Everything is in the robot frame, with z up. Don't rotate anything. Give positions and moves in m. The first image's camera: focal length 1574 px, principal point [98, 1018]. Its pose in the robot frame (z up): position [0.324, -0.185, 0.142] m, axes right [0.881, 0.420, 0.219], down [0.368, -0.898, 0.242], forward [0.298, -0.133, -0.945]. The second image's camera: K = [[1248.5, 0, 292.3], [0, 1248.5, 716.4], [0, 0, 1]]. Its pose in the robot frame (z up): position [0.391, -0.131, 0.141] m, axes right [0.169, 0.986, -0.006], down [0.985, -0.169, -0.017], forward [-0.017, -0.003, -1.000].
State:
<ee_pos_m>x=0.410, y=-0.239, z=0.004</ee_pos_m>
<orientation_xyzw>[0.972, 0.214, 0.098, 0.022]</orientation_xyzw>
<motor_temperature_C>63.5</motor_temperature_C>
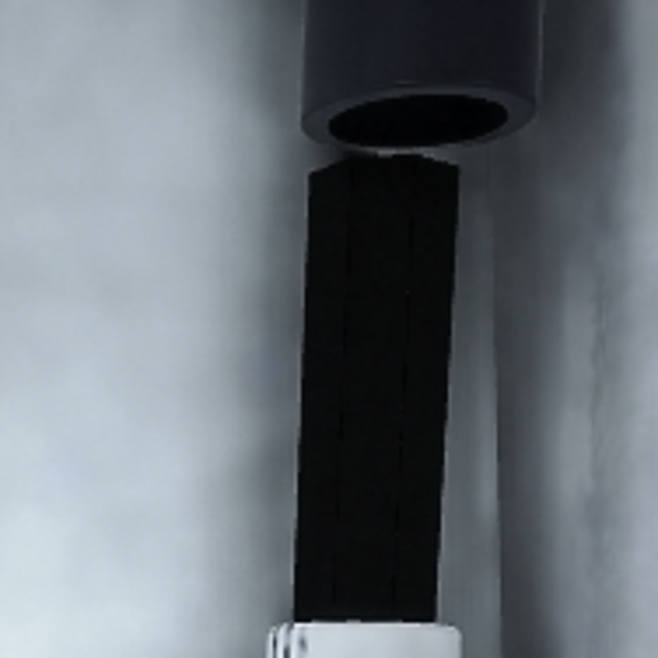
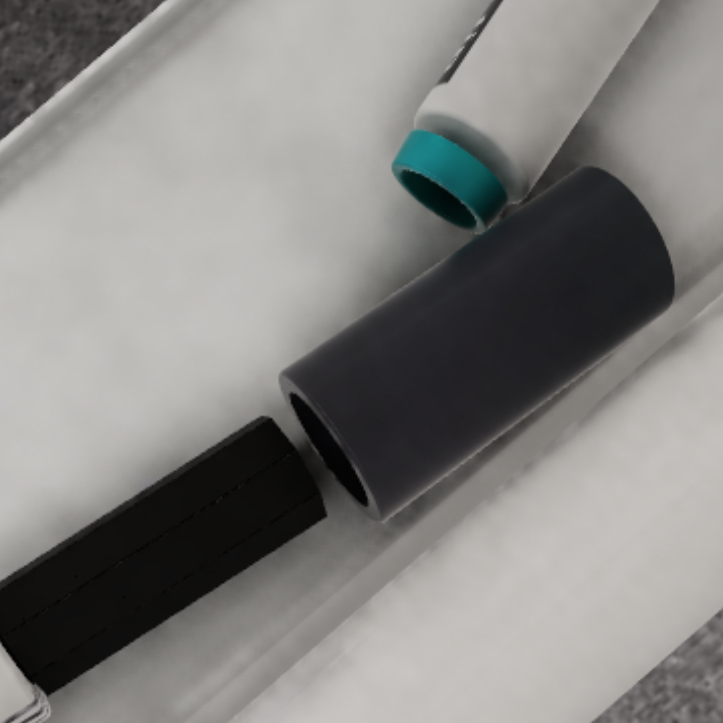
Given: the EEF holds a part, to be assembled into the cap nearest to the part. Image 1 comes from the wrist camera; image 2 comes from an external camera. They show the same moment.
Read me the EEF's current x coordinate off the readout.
0.410 m
